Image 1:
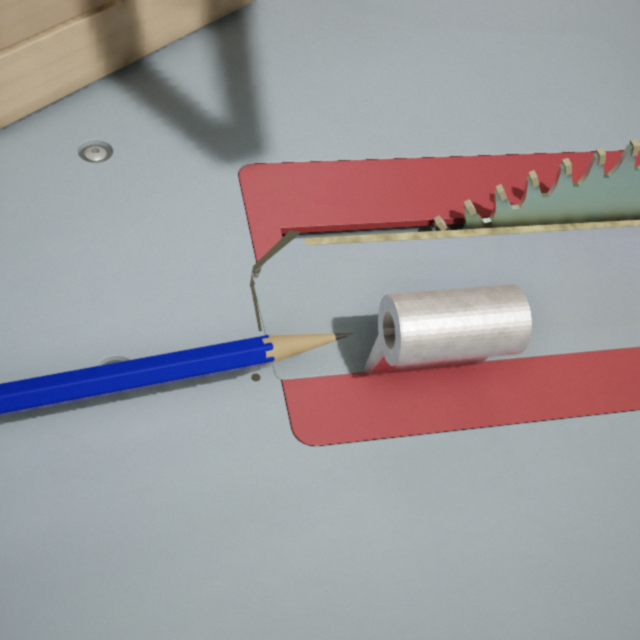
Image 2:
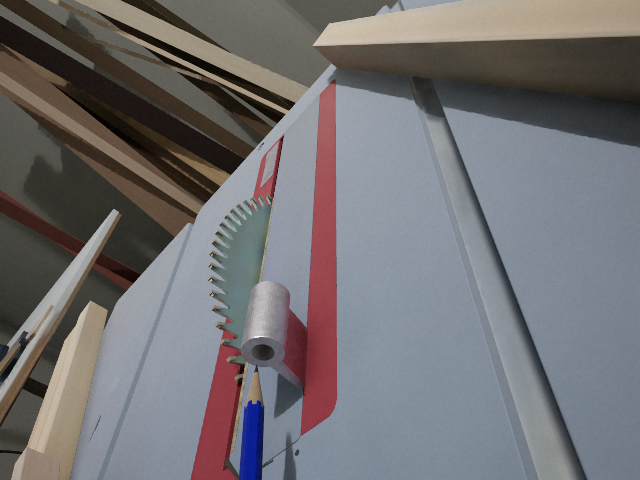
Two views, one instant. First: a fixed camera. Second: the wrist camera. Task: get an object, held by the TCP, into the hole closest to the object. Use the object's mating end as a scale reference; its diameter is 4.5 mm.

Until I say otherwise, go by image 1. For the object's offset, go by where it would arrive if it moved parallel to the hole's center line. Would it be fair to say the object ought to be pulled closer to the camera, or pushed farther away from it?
pushed
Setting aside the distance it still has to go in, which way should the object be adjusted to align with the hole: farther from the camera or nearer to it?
Farther
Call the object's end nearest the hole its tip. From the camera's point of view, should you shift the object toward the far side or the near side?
The far side
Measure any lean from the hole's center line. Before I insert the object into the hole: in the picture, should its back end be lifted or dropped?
Lifted
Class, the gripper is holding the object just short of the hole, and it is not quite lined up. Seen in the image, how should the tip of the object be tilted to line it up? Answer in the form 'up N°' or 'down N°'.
down 5.2°
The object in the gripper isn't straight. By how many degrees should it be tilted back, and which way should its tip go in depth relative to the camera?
3.9°, tip toward the camera
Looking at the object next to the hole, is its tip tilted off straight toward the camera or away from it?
Its tip is tilted off away from the camera.
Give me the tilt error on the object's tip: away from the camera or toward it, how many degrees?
Away from the camera, 3.9°
